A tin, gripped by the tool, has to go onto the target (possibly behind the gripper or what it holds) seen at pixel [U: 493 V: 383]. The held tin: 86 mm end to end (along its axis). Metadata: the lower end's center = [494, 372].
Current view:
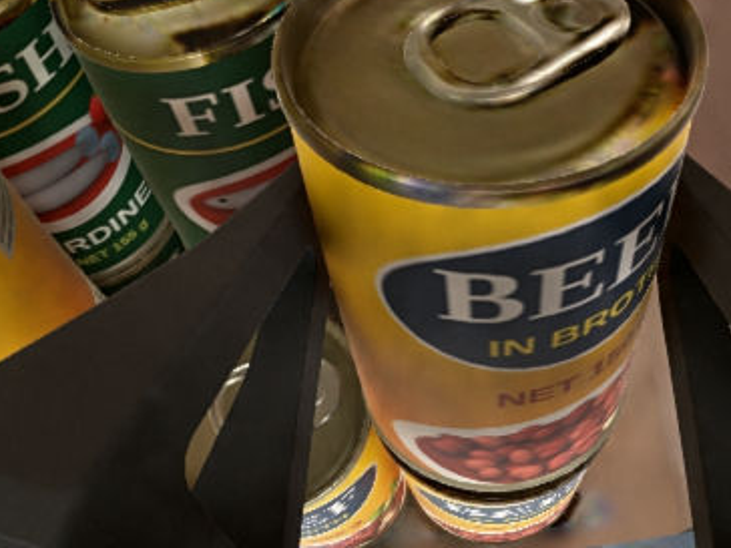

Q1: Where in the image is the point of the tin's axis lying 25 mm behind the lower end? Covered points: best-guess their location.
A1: [493, 307]
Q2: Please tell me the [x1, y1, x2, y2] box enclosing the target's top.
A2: [367, 274, 618, 504]
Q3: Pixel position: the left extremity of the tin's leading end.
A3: [362, 369]
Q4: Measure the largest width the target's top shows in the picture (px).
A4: 252
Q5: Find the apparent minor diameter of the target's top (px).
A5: 229
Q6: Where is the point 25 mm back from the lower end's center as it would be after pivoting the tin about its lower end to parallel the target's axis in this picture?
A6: [494, 327]
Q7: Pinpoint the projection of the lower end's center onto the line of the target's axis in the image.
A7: [493, 371]
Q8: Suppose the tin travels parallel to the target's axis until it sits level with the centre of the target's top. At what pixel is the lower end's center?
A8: [494, 384]
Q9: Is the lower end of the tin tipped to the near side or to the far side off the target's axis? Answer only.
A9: Near side
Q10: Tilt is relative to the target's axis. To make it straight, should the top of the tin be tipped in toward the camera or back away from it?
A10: It should be tipped 9 degrees in toward the camera.
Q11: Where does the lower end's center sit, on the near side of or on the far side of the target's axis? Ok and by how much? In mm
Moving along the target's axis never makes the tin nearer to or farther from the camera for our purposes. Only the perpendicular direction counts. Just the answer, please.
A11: 0 mm
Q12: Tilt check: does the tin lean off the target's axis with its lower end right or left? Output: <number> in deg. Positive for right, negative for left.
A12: 0
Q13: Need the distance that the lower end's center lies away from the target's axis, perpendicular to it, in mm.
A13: 0
